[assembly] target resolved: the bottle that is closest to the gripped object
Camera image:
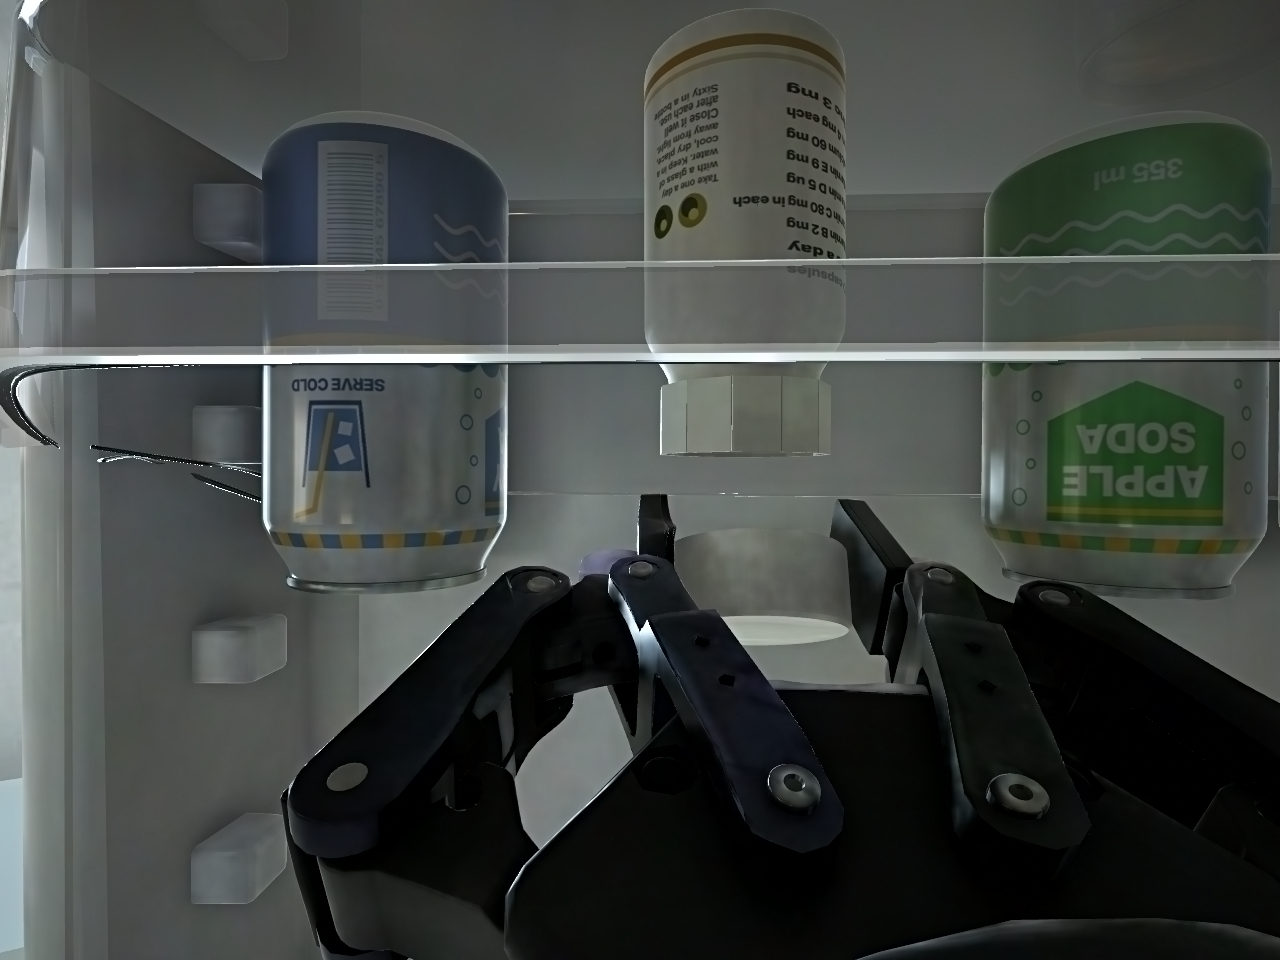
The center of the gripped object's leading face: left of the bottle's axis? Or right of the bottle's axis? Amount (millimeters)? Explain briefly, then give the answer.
Leading end at [751, 555], bottle at [742, 455]
Gap along the axis ≈ 24.0 mm
Pushed straight on, it lands at [752, 456]
Its miss has a component of 10.2 px right
Scale that way ≈ 4.32 px/mm
Offset = 10.2 / 4.32 = 2.4 mm
Final answer: right, 2.4 mm

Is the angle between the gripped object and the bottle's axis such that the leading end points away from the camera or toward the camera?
away

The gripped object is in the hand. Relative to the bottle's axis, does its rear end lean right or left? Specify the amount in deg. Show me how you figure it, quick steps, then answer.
Leading end at [751, 555]
10 mm back along its center line: [753, 595]
If it were straight, that would be at [751, 596]
The difference has a component of 1.9 px right
At about 4.22 px/mm, that's 1.9 / 4.22 = 0.5 mm
Its rear end leans asin(0.5 / 10) = 3° that way, so its leading end points left
Final answer: right, 3°

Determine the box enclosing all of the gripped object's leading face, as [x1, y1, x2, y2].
[661, 527, 846, 576]

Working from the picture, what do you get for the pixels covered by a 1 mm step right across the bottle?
4.5

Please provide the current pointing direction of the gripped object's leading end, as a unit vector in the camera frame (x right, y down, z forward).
[0.03, -0.93, 0.37]

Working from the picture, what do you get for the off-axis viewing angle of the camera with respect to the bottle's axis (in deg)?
89°

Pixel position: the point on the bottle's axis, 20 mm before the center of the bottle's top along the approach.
[741, 543]
